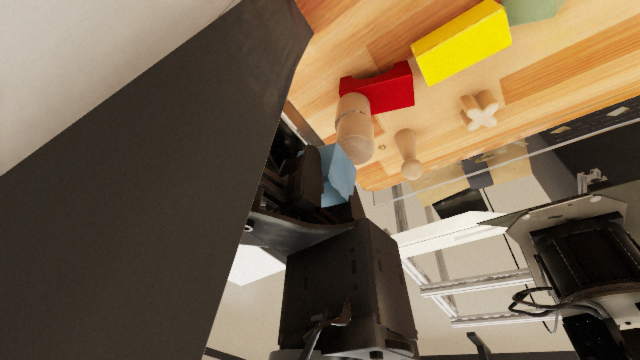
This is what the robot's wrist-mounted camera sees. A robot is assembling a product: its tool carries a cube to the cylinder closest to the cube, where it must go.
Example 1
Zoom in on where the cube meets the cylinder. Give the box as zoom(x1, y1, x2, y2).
zoom(250, 70, 380, 200)
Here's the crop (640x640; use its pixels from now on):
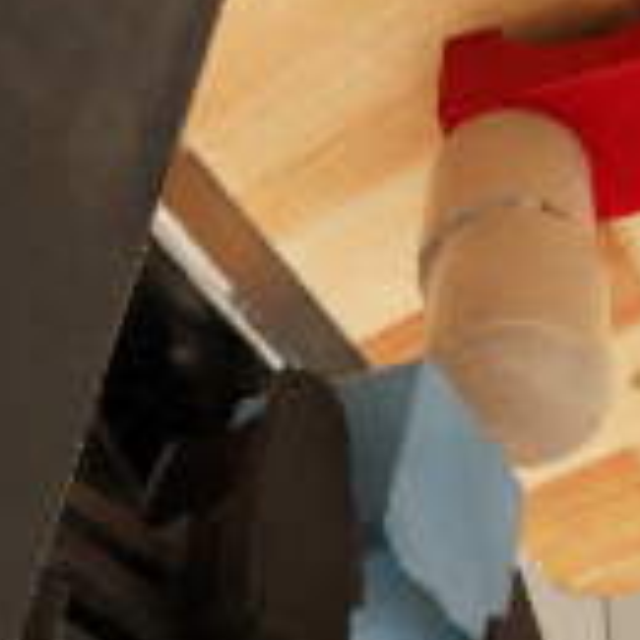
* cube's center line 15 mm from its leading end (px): (364, 531)
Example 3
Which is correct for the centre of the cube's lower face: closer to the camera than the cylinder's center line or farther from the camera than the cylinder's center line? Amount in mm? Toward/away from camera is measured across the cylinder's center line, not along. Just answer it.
closer, 4.2 mm
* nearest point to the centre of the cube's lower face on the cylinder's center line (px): (514, 472)
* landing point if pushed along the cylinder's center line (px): (393, 373)
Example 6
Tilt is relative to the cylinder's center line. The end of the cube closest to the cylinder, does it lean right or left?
It leans right.
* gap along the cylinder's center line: 15.6 mm
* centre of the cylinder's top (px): (514, 401)
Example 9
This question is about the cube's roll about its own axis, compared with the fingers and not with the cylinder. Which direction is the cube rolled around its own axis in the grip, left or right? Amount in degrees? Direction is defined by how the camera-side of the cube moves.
right, 10.0 deg
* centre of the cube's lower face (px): (385, 443)
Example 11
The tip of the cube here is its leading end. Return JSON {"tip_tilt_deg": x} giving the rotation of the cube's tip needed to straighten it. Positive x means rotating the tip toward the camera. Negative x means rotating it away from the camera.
{"tip_tilt_deg": -10.6}
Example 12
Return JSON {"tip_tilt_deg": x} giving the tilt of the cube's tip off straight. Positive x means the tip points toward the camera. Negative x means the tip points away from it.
{"tip_tilt_deg": 10.6}
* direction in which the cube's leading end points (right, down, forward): [0.21, -0.81, 0.54]
